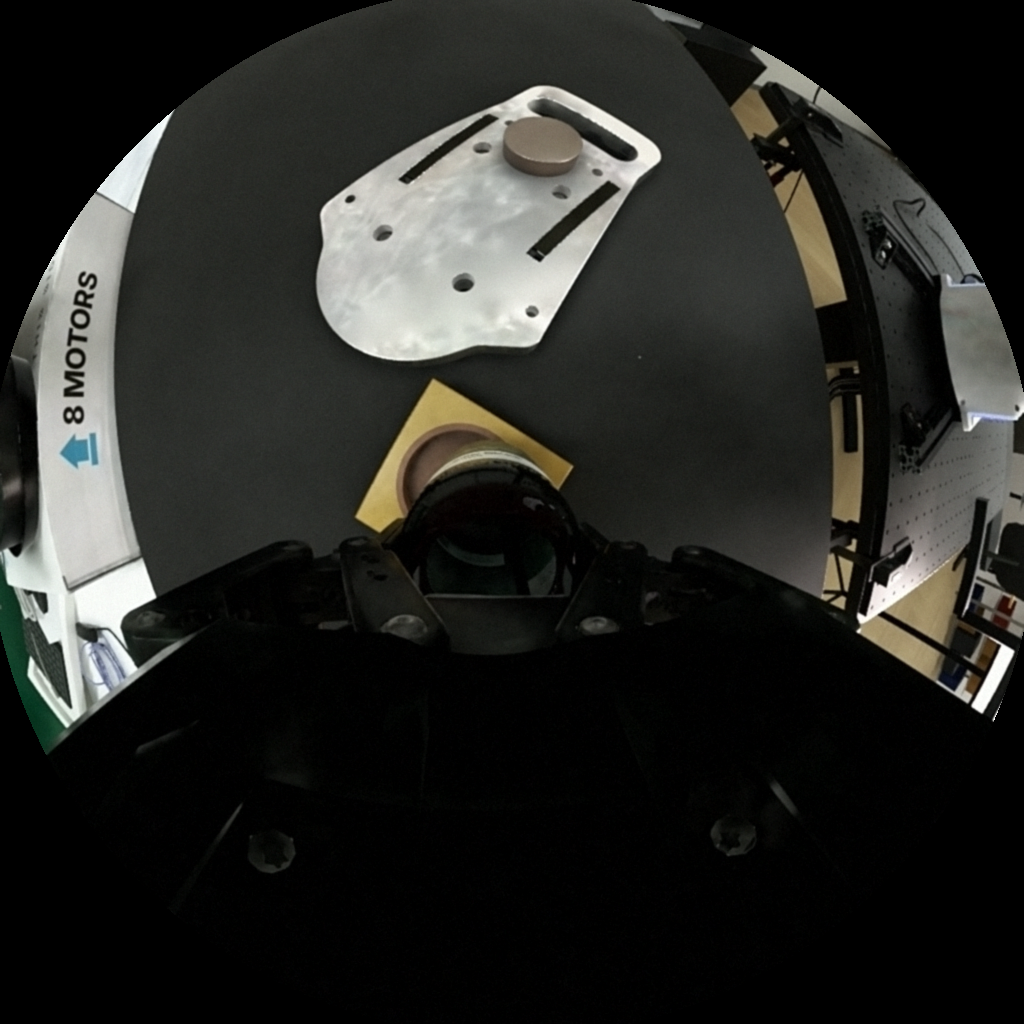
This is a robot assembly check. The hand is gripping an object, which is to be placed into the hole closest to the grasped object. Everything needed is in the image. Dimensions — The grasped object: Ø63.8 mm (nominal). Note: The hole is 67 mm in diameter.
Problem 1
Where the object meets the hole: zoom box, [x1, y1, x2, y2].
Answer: [340, 350, 680, 690]
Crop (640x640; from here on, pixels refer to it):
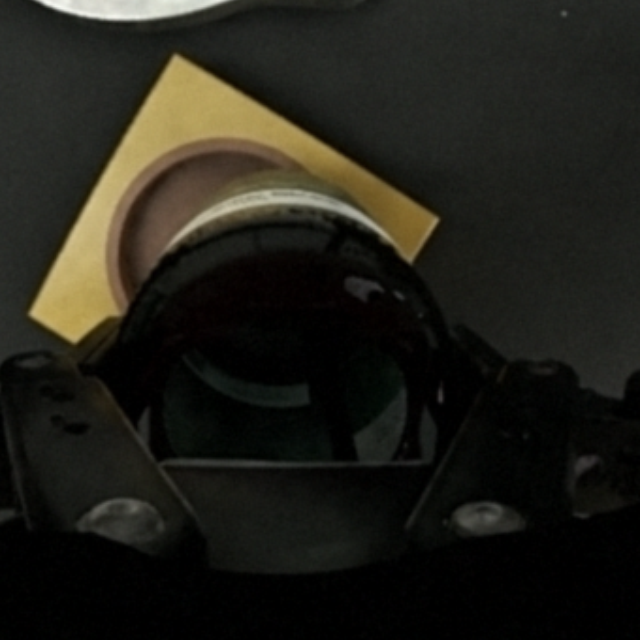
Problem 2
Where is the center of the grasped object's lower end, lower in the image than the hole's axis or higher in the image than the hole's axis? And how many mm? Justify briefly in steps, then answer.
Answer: Leading end at [279, 273], hole at [224, 260]
Gap along the axis ≈ 4.6 mm
Pushed straight in, it lands at [279, 271]
Its miss has a component of 12.1 px down in the image
Scale that way ≈ 3.22 px/mm
Offset = 12.1 / 3.22 = 3.8 mm
=> lower, 3.8 mm
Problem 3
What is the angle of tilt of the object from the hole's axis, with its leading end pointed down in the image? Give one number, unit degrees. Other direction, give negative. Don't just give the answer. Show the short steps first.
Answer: Leading end at [279, 273]
50 mm back along its center line: [281, 326]
If it were straight, that would be at [280, 309]
The difference has a component of 16.9 px down in the image
At about 4.23 px/mm, that's 16.9 / 4.23 = 4.0 mm
Its back end leans asin(4.0 / 50) = 5° that way, so its leading end points up in the image
=> -5
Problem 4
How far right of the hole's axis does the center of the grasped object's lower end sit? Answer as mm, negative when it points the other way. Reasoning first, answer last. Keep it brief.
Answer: Leading end at [279, 273], hole at [224, 260]
Gap along the axis ≈ 4.6 mm
Pushed straight in, it lands at [279, 271]
Its miss has a component of 55.7 px right
Scale that way ≈ 3.25 px/mm
Offset = 55.7 / 3.25 = 17.1 mm
=> 17.1
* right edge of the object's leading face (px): [379, 272]
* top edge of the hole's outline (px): [222, 150]
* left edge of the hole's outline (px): [117, 262]
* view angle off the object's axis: 14°
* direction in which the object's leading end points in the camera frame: [-0.07, -0.29, 0.96]
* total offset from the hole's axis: 17.6 mm
